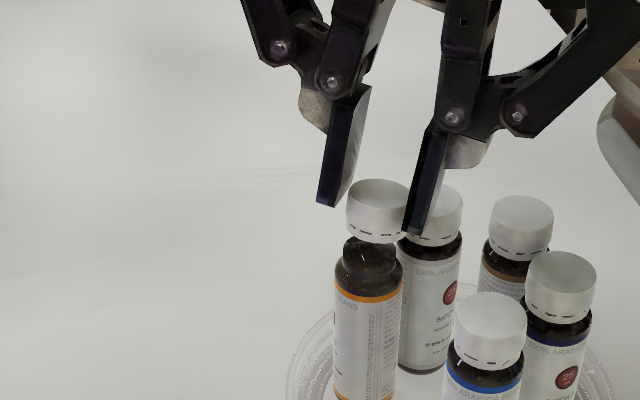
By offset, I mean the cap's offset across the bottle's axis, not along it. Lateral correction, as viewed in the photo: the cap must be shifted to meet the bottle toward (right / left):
Left

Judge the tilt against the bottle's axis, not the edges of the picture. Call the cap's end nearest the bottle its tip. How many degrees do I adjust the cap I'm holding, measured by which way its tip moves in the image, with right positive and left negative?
4°

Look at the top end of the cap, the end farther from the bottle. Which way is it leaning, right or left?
Right

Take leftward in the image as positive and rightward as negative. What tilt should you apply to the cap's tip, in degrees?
-4°

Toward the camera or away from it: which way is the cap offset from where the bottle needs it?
Away

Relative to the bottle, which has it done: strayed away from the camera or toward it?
away

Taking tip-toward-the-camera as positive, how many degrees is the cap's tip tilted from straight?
8 degrees
